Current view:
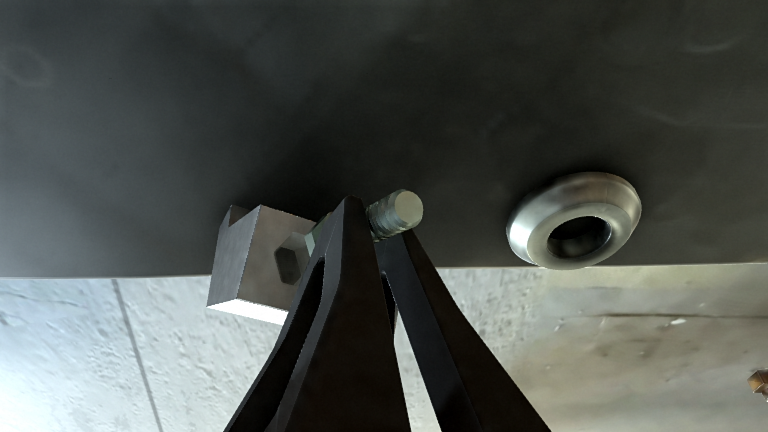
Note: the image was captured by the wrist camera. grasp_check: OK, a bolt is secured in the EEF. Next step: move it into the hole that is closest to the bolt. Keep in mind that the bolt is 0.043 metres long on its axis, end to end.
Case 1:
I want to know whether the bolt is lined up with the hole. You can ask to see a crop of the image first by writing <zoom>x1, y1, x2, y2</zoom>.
<zoom>220, 140, 470, 390</zoom>
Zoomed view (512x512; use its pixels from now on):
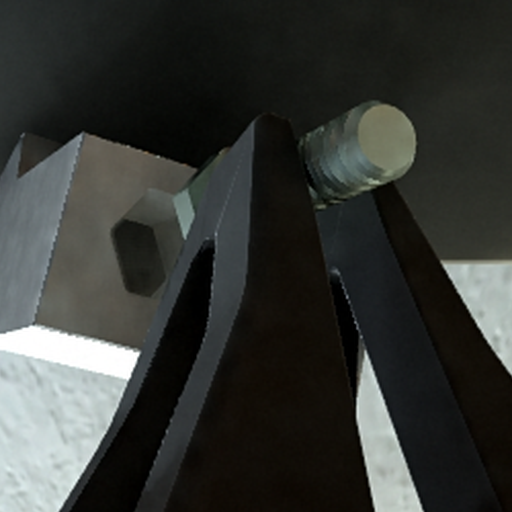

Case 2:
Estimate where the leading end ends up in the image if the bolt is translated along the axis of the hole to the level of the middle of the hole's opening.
(188, 229)

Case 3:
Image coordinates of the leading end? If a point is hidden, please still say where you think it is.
(226, 215)

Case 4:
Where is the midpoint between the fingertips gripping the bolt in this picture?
(293, 158)

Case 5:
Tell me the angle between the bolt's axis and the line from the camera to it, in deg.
25

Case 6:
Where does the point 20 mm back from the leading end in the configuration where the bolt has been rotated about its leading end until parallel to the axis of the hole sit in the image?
(292, 190)

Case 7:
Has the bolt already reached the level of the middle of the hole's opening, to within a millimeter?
no

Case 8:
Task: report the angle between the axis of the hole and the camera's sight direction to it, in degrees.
21

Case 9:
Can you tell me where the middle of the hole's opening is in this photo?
(167, 247)

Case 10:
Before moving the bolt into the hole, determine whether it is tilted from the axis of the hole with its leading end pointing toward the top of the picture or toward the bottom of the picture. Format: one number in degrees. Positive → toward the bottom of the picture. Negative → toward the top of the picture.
2

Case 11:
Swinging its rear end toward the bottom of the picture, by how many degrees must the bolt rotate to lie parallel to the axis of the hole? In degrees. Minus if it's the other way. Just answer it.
2

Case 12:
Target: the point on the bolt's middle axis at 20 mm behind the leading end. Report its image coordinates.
(290, 184)

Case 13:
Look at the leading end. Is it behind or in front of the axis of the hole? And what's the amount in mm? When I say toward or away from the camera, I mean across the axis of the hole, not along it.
3.9 mm behind

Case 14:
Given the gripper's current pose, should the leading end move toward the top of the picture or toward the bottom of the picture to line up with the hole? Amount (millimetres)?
1.3 mm down

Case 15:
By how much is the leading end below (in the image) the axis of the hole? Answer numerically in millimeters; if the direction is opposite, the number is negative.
-1.3
